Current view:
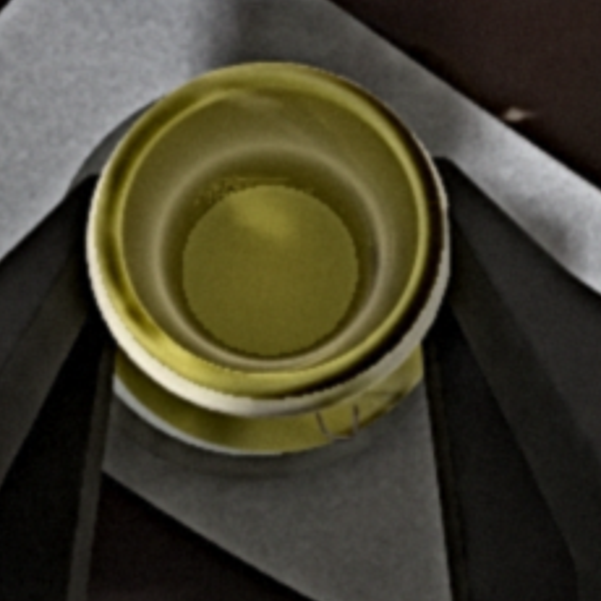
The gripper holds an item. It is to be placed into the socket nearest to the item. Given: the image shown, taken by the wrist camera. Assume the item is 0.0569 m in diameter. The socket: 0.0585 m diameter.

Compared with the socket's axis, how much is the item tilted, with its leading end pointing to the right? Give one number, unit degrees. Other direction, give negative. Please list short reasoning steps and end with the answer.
Leading end at [269, 272]
50 mm back along its center line: [264, 242]
If it were straight, that would be at [352, 270]
The difference has a component of 85.9 px to the left
At about 9.5 px/mm, that's 85.9 / 9.5 = 9.0 mm
Its tail end leans asin(9.0 / 50) = 10° that way, so its leading end points to the right
So: 10

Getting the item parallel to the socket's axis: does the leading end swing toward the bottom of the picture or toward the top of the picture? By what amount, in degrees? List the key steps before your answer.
Leading end at [269, 272]
50 mm back along its center line: [264, 242]
If it were straight, that would be at [352, 270]
The difference has a component of 30.6 px toward the top of the picture
At about 9.37 px/mm, that's 30.6 / 9.37 = 3.3 mm
Its tail end leans asin(3.3 / 50) = 4° that way, so its leading end points toward the bottom of the picture
So: Up, 4°

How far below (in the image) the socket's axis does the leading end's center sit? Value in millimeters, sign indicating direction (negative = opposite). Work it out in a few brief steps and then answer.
Leading end at [269, 272], socket at [260, 278]
Gap along the axis ≈ 5.4 mm
Pushed straight in, it lands at [263, 272]
Its miss has a component of 6.0 px toward the top of the picture
Scale that way ≈ 6.12 px/mm
Offset = 6.0 / 6.12 = 1.0 mm
So: -1.0
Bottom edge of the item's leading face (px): [270, 451]
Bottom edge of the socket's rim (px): [261, 454]
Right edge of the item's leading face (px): [455, 262]
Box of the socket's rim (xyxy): [73, 101, 437, 454]
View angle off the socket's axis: 9°
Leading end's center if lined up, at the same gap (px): [266, 278]
